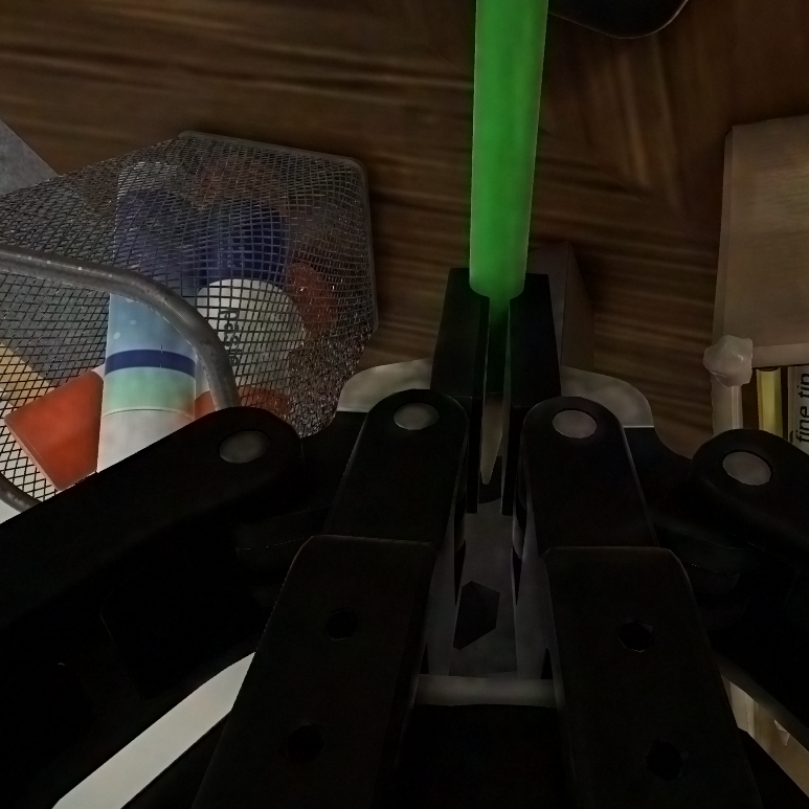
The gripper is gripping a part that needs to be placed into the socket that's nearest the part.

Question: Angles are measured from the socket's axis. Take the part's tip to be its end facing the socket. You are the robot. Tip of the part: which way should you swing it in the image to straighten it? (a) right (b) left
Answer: a

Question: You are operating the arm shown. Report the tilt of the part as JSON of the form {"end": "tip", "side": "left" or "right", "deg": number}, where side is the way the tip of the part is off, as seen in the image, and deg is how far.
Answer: {"end": "tip", "side": "left", "deg": 21.8}

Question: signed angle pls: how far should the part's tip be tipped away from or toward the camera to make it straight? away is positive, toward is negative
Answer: -8.5°

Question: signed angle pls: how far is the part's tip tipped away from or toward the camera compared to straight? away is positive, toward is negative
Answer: +8.5°

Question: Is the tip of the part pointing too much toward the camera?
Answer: No

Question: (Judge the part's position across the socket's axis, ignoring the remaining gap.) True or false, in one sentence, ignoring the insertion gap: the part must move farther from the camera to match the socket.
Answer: True, it must move farther from the camera.
